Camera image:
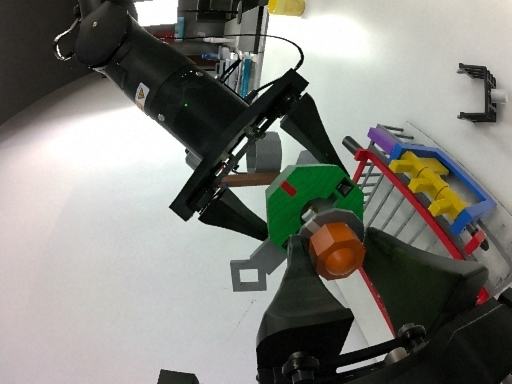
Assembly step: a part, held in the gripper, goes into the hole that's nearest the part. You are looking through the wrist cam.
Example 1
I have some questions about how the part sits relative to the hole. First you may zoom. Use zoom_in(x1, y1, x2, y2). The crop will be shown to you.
zoom_in(250, 150, 390, 290)
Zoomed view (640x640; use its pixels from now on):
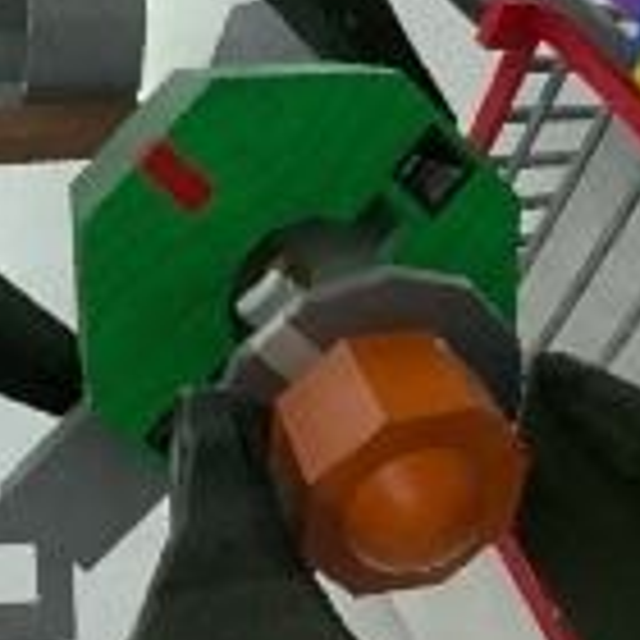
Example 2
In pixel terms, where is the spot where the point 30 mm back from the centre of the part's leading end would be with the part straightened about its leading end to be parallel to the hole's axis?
[417, 436]
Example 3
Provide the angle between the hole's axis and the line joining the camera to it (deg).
21.4°
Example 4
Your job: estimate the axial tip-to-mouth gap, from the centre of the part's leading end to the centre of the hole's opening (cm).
1.2 cm
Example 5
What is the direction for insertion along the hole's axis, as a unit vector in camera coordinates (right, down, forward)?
[-0.01, -0.14, 0.99]
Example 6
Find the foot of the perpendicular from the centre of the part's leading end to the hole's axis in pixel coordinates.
[339, 327]
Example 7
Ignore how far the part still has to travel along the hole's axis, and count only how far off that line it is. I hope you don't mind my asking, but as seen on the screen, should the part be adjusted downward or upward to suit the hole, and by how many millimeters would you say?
Upward, 4 mm
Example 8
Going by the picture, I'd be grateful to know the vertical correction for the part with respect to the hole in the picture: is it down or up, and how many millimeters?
Up, 4 mm
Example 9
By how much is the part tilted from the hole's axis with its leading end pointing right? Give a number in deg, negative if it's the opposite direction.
-1.3
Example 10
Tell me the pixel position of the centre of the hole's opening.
[314, 304]
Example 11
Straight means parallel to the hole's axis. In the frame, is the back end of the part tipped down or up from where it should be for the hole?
down
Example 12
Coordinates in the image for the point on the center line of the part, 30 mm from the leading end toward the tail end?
[411, 498]
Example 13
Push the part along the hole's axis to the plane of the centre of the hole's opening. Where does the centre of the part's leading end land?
[313, 331]
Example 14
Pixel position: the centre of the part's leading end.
[338, 355]
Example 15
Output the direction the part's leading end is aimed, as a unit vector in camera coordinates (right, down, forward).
[-0.03, -0.40, 0.92]
